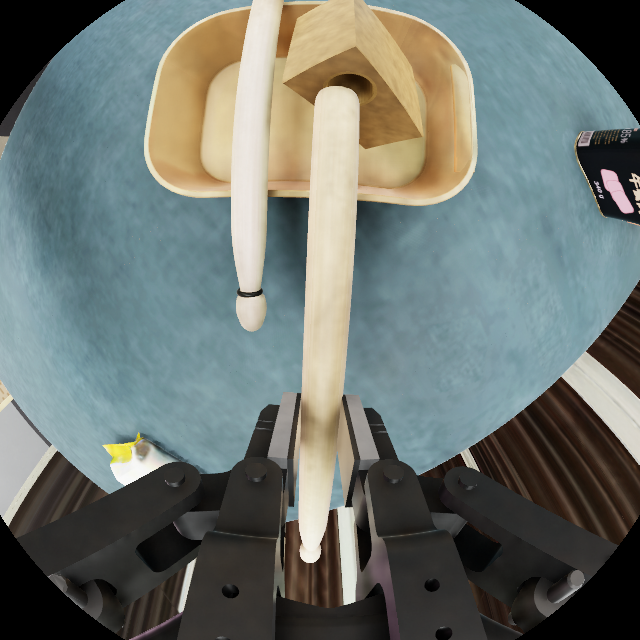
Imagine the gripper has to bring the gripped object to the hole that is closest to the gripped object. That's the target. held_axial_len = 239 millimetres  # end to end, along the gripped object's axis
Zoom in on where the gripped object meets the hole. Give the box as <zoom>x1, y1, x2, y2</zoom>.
<zoom>260, 0, 470, 210</zoom>
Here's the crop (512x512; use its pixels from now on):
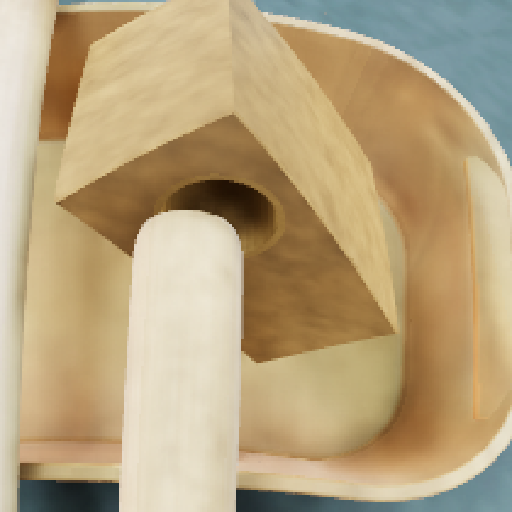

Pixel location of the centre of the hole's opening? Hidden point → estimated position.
(219, 219)

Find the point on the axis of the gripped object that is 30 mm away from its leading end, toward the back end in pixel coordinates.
(180, 399)

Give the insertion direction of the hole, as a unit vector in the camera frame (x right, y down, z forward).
[0.05, -1.00, -0.08]

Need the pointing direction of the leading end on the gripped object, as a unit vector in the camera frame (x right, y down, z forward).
[0.05, -0.97, -0.22]

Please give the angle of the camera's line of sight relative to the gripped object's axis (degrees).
52°

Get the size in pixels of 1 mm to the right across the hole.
6.7

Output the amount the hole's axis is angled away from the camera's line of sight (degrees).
43°

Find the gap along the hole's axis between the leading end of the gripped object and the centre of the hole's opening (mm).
3.4 mm

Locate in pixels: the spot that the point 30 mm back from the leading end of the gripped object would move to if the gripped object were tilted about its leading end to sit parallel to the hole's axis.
(182, 385)

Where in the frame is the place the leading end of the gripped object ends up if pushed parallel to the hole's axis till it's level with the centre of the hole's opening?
(189, 215)

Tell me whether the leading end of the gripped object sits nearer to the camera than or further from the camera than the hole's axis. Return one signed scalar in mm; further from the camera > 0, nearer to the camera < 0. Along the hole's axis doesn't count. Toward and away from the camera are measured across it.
-0.8

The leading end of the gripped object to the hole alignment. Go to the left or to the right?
Right

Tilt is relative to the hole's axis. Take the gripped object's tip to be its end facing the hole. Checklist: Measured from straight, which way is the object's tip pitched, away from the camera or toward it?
The tip is pitched 8° toward the camera.

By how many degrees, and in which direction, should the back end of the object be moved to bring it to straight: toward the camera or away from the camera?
8°, toward the camera
